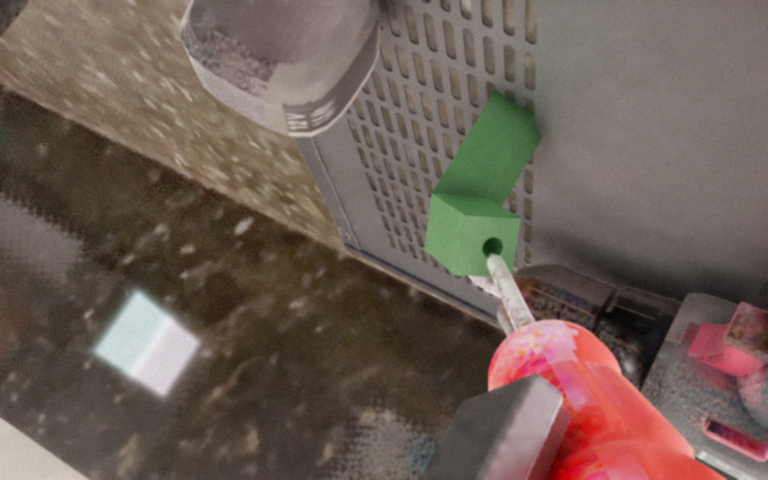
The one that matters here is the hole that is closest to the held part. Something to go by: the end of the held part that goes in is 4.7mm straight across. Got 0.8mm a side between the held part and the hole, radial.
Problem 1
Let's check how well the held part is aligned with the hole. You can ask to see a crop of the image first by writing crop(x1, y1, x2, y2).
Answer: crop(440, 180, 580, 320)
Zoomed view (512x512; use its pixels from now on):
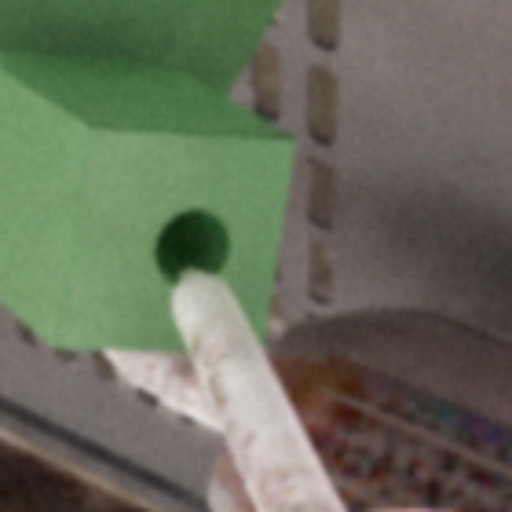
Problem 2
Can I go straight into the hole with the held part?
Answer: No. Swing the held part's back end 16.6° right and 2.4° down in the image, pivoting on its leading end. Move the held part 1.1 mm right and 1.5 mm up in the image. Then push it straight in.
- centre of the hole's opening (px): (192, 248)
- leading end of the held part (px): (189, 275)
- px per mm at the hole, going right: 11.7
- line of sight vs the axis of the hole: 28.7°
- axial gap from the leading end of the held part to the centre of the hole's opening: 2.0 mm
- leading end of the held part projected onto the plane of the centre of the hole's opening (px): (179, 268)
